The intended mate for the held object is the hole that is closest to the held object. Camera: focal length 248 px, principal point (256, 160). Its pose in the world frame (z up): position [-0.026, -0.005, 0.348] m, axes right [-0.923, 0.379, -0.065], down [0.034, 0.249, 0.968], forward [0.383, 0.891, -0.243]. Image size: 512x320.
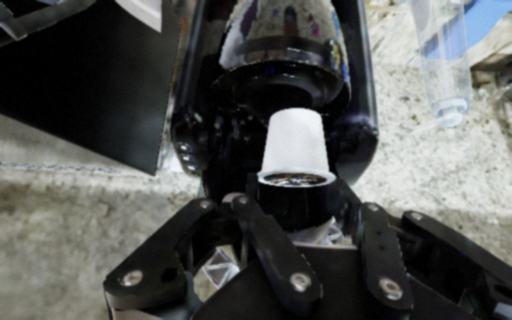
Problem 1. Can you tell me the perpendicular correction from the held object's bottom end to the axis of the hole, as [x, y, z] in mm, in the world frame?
[9.5, -11.4, 0.0]
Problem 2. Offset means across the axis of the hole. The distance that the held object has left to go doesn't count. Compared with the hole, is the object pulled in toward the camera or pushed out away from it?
Pushed out
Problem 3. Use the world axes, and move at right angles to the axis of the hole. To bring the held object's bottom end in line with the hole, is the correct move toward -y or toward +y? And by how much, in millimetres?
-y, 11.4 mm
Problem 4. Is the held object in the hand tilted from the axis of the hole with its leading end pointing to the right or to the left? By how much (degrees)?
left, 1.0°
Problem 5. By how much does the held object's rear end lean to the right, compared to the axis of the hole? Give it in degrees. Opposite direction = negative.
1.0
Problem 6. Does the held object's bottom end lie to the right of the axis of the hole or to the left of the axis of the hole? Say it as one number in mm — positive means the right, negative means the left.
12.3
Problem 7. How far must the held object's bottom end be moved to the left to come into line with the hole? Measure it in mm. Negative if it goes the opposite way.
12.3
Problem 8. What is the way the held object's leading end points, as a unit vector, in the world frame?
[0.02, 0.02, -1.00]
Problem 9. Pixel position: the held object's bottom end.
(295, 120)
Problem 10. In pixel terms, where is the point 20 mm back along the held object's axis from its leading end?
(295, 146)
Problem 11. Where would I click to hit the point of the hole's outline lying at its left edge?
(244, 101)
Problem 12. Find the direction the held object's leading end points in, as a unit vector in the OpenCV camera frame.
[0.05, -0.96, 0.27]
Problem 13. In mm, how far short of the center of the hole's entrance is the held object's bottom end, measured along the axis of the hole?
9.9 mm
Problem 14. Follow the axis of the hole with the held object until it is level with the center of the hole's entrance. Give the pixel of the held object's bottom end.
(295, 107)
